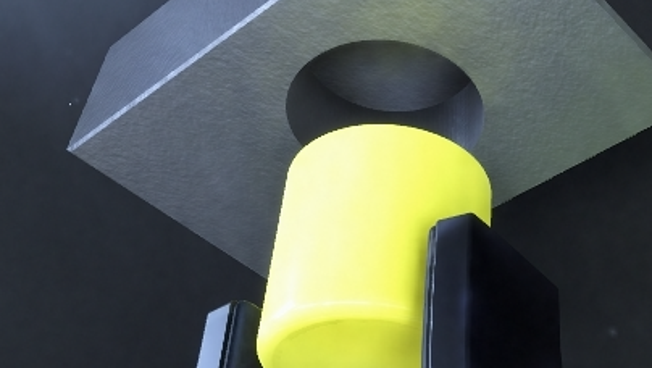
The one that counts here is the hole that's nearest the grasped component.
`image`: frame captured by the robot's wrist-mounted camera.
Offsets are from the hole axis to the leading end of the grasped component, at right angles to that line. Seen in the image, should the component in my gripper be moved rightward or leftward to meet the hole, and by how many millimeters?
Leftward, 1.8 mm
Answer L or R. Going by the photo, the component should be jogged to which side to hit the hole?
L
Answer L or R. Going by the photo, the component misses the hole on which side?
R
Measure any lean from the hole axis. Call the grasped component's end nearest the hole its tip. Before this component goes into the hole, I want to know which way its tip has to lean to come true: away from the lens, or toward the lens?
Away from the lens
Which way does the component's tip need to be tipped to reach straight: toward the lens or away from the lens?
Away from the lens, by 3.9°.
